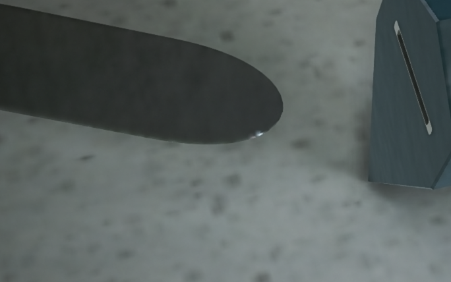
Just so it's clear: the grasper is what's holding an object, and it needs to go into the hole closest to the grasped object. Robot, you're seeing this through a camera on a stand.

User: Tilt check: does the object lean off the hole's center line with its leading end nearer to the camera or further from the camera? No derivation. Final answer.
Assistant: nearer
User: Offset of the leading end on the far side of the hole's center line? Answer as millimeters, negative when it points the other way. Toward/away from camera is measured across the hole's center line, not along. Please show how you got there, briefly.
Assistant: Leading end at [282, 111], hole at [412, 76]
Gap along the axis ≈ 29.6 mm
Pushed straight in, it lands at [418, 84]
Its miss has a component of 3.9 px nearer to the camera
Scale that way ≈ 1.36 px/mm
Offset = 3.9 / 1.36 = 2.9 mm
=> -2.9
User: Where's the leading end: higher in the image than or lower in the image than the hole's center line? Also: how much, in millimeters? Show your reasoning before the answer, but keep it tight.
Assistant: Leading end at [282, 111], hole at [412, 76]
Gap along the axis ≈ 29.6 mm
Pushed straight in, it lands at [418, 84]
Its miss has a component of 8.5 px toward the bottom of the picture
Scale that way ≈ 4.69 px/mm
Offset = 8.5 / 4.69 = 1.8 mm
=> 1.8 mm lower
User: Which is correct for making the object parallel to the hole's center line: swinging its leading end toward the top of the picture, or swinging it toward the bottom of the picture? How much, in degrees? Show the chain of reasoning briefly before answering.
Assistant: Leading end at [282, 111]
50 mm back along its center line: [35, 61]
If it were straight, that would be at [31, 160]
The difference has a component of 97.8 px toward the top of the picture
At about 5.09 px/mm, that's 97.8 / 5.09 = 19.2 mm
Its rear end leans asin(19.2 / 50) = 23° that way, so its leading end points toward the bottom of the picture
=> 23° up
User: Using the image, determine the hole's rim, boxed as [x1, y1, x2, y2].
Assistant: [396, 28, 429, 126]
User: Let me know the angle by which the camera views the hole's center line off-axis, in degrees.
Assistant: 73
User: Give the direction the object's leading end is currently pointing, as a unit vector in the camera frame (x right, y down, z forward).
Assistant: [0.97, 0.20, 0.14]
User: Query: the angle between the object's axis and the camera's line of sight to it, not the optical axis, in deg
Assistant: 87
